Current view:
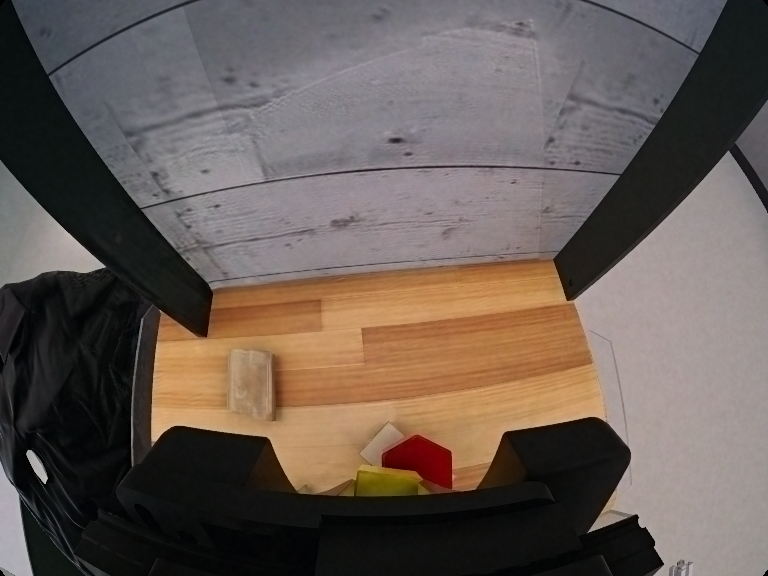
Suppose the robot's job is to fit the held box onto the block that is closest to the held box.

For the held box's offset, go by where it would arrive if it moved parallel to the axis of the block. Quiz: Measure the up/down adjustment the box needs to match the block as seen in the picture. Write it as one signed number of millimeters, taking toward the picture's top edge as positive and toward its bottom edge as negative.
+11 mm
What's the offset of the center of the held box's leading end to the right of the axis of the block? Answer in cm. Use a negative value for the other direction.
-1.7
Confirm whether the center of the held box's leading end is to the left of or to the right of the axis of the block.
Left
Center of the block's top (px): (417, 472)
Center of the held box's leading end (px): (385, 494)
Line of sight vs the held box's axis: 10.8°
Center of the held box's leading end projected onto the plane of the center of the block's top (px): (385, 493)
